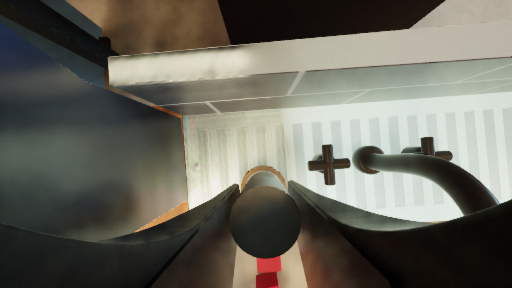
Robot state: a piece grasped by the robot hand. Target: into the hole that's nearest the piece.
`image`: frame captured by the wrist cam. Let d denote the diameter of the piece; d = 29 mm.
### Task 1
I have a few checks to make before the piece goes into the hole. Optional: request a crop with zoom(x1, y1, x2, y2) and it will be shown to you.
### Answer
zoom(210, 130, 330, 250)
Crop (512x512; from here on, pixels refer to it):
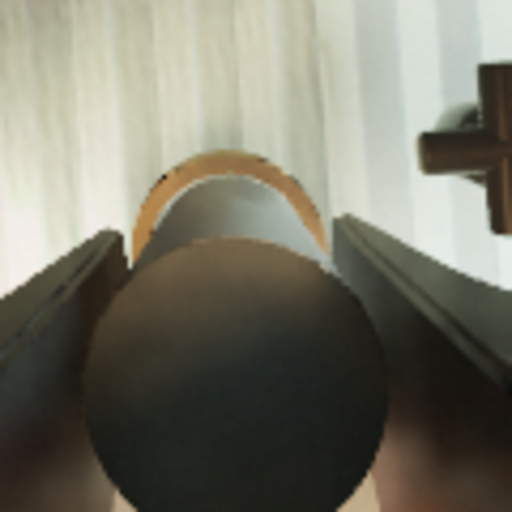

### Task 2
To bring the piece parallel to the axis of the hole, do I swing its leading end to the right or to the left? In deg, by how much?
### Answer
left, 2°

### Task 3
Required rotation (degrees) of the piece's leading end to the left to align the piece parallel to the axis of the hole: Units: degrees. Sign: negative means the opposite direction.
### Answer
+2

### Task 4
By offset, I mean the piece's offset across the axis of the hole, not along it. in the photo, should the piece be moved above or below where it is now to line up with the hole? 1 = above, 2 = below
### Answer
2

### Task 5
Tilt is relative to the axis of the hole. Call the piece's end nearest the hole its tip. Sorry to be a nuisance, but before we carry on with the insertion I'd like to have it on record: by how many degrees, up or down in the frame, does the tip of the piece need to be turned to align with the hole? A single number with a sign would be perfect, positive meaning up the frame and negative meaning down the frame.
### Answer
+3°

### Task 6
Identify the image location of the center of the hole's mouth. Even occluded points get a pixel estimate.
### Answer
[229, 254]

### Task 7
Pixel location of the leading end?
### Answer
[230, 251]

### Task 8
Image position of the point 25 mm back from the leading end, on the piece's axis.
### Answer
[231, 273]

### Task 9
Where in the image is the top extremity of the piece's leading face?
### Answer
[230, 175]

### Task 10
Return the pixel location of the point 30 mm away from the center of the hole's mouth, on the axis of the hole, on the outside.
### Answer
[235, 290]

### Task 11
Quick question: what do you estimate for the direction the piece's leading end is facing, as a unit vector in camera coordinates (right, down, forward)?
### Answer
[0.03, 0.07, 1.00]

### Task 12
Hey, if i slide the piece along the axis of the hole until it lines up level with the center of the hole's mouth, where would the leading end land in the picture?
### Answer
[228, 242]
